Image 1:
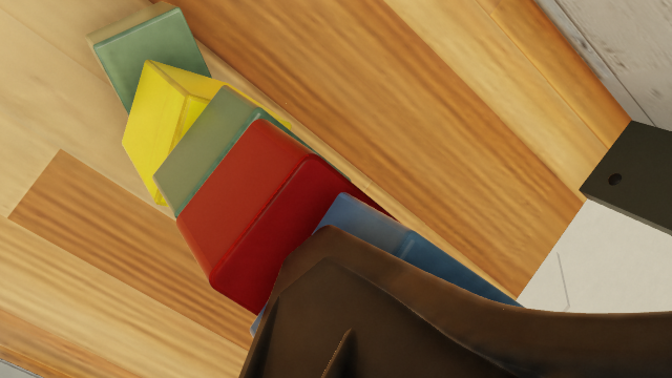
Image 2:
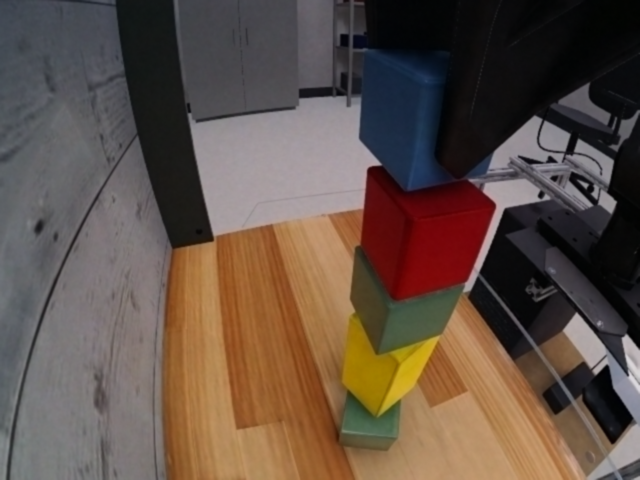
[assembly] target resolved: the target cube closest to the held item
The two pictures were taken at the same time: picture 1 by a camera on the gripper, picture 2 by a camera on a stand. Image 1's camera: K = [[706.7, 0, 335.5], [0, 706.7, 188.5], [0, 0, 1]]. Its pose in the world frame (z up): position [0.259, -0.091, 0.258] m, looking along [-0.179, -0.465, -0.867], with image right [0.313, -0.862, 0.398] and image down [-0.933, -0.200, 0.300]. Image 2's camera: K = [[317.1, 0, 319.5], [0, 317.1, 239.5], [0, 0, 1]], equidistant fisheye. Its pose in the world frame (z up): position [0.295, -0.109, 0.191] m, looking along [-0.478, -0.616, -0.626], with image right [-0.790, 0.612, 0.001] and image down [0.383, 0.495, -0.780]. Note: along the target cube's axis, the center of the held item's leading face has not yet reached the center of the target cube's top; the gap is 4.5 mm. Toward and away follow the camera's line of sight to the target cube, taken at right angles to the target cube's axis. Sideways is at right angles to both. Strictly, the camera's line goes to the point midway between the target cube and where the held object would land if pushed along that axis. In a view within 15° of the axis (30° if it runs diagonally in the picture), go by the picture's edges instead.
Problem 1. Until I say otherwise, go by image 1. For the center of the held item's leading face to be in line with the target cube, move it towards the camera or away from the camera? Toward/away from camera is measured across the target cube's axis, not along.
Towards

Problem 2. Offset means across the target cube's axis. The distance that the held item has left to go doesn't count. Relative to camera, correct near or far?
Near

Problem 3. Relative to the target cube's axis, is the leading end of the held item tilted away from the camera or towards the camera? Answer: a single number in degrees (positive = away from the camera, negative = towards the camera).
+7.8

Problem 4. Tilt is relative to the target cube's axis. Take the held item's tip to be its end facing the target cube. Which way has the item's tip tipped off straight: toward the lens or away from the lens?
Away from the lens, by 7.8°.

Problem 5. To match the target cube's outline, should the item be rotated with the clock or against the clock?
with

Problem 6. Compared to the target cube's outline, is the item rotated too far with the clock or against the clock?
against
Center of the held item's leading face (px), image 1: (355, 297)
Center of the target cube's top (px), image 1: (317, 258)
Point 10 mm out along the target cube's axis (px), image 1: (339, 282)
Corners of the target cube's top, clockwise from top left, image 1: (310, 147), (419, 236), (323, 358), (202, 284)
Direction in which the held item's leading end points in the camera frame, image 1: [-0.33, -0.19, 0.92]
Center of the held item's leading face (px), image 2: (421, 156)
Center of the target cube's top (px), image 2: (431, 183)
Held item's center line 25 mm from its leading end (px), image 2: (436, 76)
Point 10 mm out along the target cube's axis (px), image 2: (437, 151)
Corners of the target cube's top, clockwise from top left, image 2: (363, 165), (443, 159), (501, 206), (411, 220)
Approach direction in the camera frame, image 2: [0.00, 0.78, 0.63]
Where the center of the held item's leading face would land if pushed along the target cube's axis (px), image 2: (419, 169)
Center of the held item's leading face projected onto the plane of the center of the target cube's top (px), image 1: (345, 287)
